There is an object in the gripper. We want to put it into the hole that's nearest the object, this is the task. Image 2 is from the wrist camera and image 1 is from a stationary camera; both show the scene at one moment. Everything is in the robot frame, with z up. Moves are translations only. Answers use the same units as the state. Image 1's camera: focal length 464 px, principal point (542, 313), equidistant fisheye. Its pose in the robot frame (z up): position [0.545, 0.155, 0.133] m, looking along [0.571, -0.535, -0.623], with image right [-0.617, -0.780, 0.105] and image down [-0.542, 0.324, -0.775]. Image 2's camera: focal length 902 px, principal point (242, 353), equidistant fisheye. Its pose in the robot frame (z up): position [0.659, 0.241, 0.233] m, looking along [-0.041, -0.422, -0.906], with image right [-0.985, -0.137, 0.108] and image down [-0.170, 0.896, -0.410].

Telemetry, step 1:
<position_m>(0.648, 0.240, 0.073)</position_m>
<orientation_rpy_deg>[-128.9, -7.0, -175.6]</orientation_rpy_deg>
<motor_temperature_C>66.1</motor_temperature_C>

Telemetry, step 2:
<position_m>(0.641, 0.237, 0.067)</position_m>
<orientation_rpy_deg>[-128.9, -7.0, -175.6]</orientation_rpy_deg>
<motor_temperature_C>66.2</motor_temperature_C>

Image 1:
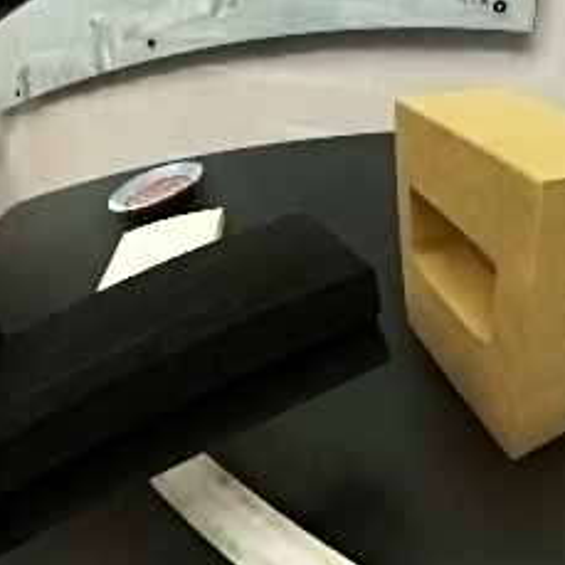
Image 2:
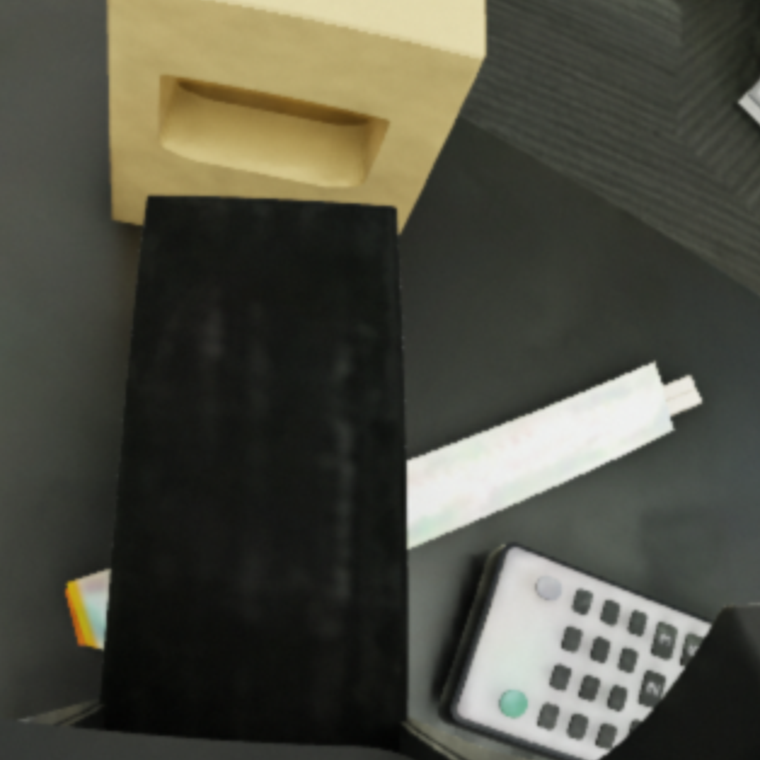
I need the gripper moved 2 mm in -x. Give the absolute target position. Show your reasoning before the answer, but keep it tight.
Now at (0.641, 0.237, 0.067)
Move by (-0.002, 0.000, 0.000)
x: 0.641 - 0.002 = 0.639
y: 0.237 + 0.000 = 0.237
z: 0.067 + 0.000 = 0.067
So: (0.639, 0.237, 0.067)
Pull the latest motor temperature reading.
66.2 C
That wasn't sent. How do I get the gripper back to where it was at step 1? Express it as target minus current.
(0.007, 0.003, 0.006)
